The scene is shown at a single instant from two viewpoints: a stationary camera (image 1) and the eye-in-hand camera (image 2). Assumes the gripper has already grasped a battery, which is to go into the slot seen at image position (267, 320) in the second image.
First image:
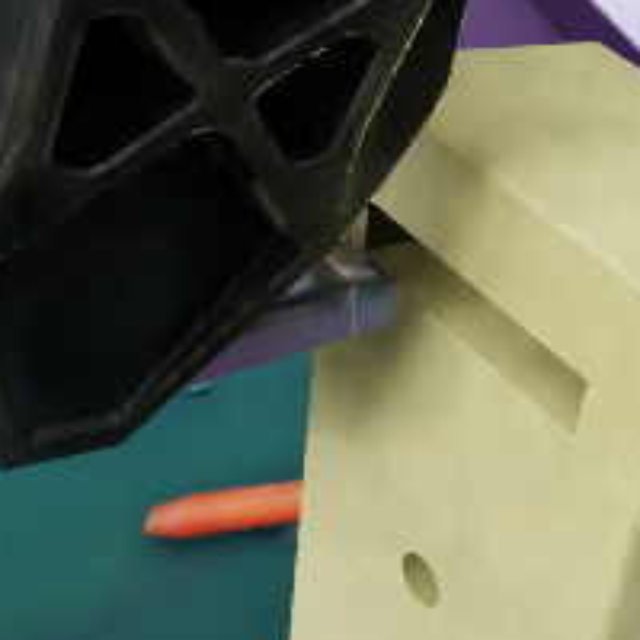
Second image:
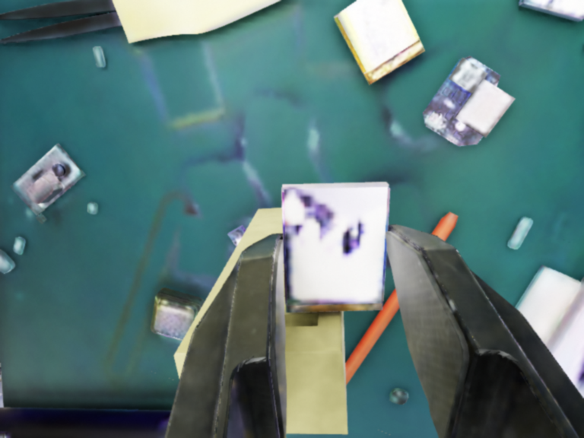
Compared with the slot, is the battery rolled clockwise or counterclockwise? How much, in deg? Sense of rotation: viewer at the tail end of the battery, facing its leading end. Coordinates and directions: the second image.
Counterclockwise, 7°

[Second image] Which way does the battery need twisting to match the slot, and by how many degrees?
Clockwise, 7°

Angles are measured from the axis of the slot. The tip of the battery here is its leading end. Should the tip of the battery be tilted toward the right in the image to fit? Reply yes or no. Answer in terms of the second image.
yes

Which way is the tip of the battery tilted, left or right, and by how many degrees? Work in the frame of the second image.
Left, 4 degrees

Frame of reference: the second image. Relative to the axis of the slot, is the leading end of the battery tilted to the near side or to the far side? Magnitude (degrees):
Near side, 1°

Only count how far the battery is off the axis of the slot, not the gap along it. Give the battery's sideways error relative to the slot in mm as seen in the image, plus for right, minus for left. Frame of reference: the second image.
+19.1 mm
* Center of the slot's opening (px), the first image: (466, 311)
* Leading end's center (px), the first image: (315, 235)
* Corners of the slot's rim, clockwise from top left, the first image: (369, 199), (588, 381), (574, 437), (363, 253)
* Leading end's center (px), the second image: (333, 308)
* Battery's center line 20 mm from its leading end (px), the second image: (334, 243)
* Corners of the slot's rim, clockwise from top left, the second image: (221, 316), (318, 313), (317, 326), (215, 328)
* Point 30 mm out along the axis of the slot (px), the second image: (254, 222)
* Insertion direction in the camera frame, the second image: [0.10, 0.94, 0.33]
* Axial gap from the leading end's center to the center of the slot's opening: 1.7 mm
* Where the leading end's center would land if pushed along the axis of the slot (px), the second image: (333, 313)
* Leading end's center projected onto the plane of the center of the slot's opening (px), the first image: (335, 230)
